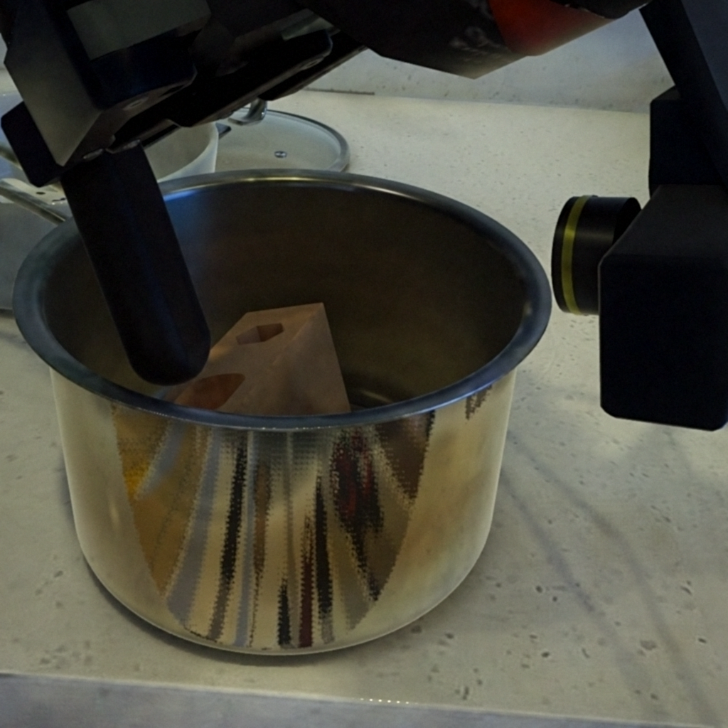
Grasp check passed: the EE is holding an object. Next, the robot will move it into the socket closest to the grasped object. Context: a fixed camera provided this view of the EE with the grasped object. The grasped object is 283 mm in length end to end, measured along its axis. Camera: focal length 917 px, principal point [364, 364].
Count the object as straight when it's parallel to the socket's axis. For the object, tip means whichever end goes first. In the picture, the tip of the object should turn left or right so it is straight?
left
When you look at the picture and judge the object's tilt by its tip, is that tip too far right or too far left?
The tip is too far right.
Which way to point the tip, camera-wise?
Away from the camera.
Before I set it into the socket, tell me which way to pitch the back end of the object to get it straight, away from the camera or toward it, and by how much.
Toward the camera by 3°
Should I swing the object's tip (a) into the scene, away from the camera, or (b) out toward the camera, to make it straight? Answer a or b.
a
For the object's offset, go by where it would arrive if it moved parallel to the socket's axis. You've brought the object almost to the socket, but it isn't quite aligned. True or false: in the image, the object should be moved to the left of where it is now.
False
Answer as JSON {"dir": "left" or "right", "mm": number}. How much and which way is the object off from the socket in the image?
{"dir": "left", "mm": 5.6}
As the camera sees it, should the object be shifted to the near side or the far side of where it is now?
the far side
